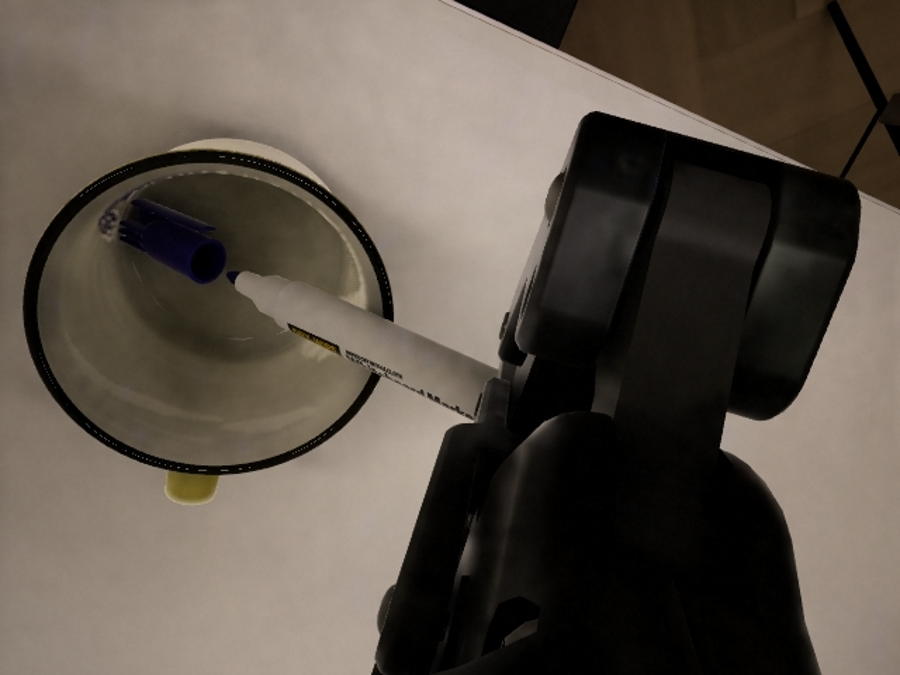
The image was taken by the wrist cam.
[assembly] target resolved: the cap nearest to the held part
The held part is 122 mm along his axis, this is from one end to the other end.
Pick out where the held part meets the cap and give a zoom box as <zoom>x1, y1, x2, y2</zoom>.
<zoom>140, 180, 290, 330</zoom>
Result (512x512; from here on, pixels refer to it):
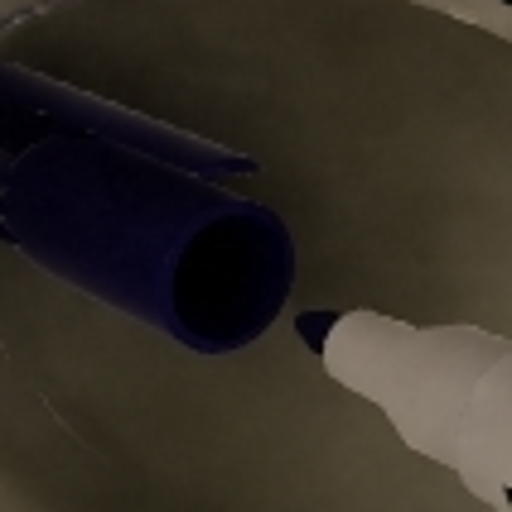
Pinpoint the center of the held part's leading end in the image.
(299, 320)
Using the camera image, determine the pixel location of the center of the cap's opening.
(230, 278)
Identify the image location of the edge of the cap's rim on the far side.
(277, 301)
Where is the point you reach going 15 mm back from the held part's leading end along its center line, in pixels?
(412, 372)
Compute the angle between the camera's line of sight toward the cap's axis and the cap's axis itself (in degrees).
43
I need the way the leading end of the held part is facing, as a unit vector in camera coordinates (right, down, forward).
[-0.83, -0.36, 0.42]
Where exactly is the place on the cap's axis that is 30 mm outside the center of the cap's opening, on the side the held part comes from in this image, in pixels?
(447, 381)
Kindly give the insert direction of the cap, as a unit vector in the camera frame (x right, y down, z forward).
[-0.83, -0.37, 0.43]
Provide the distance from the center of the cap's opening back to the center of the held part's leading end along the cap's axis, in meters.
0.013
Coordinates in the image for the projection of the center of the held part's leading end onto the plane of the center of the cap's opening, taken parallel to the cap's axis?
(208, 276)
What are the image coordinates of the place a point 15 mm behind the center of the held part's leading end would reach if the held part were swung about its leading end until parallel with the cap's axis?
(411, 373)
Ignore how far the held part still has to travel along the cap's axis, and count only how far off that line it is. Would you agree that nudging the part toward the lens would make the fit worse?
Yes
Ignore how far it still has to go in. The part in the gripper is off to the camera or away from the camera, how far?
To the camera, 3 mm.
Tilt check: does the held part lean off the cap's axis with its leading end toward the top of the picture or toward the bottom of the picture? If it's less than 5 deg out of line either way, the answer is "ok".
ok
